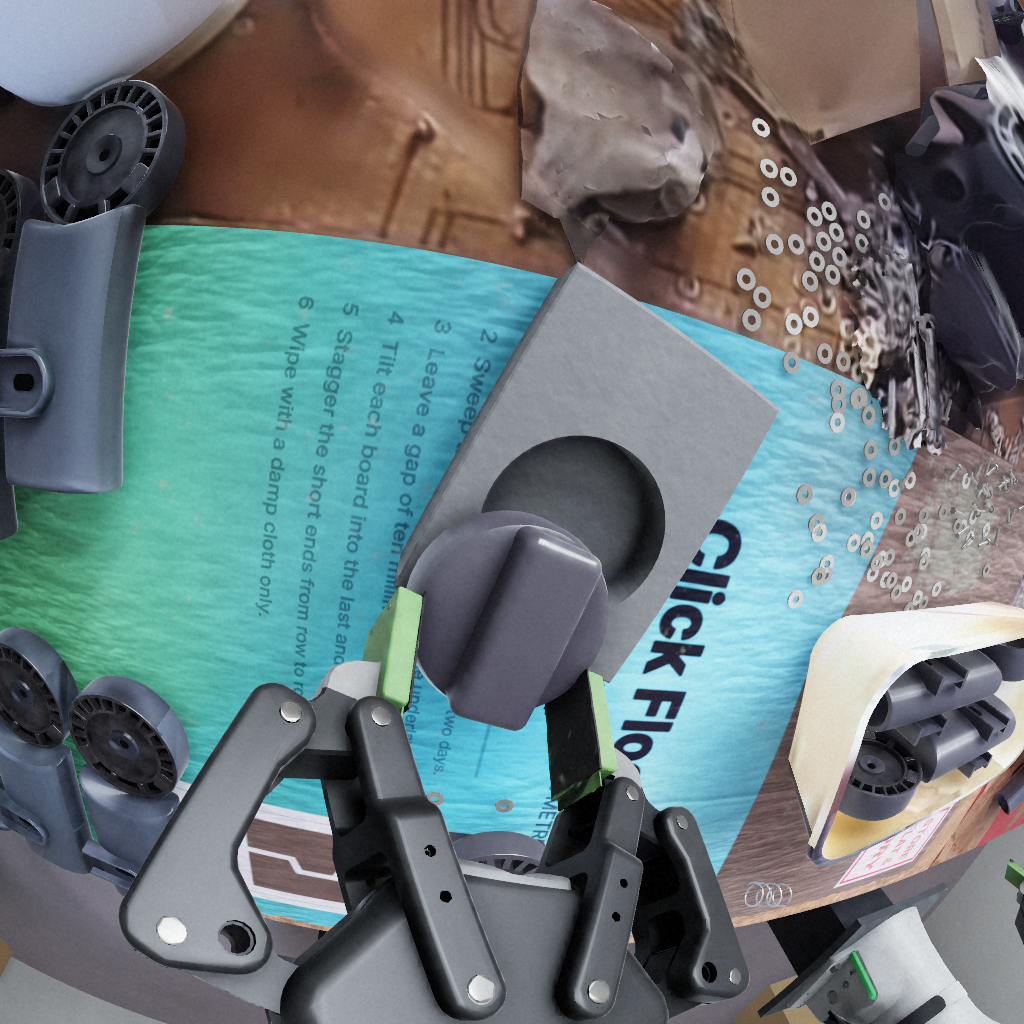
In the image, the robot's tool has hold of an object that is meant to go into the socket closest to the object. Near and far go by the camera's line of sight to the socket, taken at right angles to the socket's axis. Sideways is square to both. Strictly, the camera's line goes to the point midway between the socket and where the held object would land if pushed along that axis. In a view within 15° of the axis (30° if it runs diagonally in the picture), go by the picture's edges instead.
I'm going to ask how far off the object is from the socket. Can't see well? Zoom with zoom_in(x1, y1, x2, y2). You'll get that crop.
zoom_in(140, 340, 670, 870)
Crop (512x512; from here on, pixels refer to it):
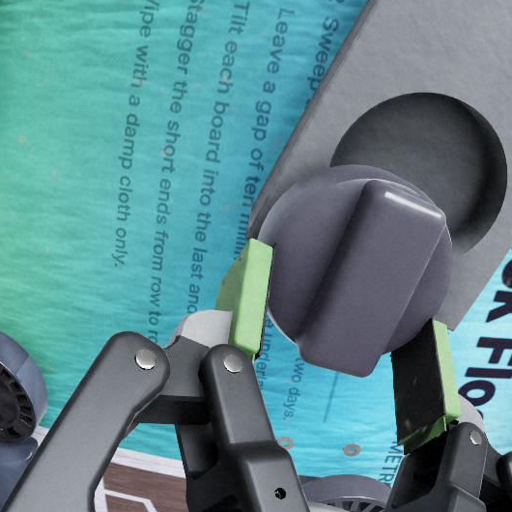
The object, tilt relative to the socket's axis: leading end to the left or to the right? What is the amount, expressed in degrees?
9.7° left
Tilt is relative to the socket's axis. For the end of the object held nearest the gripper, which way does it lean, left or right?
right
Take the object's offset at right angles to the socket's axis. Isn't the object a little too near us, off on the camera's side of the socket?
No
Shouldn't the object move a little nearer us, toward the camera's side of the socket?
Yes
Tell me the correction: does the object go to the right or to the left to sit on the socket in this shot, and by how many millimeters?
To the right, 32 millimeters
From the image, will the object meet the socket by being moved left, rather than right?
No
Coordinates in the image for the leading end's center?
(349,257)
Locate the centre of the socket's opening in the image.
(420,186)
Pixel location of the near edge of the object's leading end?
(306,175)
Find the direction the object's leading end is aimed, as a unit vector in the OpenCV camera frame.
[-0.26, -0.16, 0.95]
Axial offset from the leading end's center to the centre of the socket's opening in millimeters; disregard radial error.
7 mm
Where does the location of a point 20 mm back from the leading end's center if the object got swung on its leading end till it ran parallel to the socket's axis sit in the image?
(356,286)
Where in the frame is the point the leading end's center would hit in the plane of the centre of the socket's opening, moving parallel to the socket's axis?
(347,248)
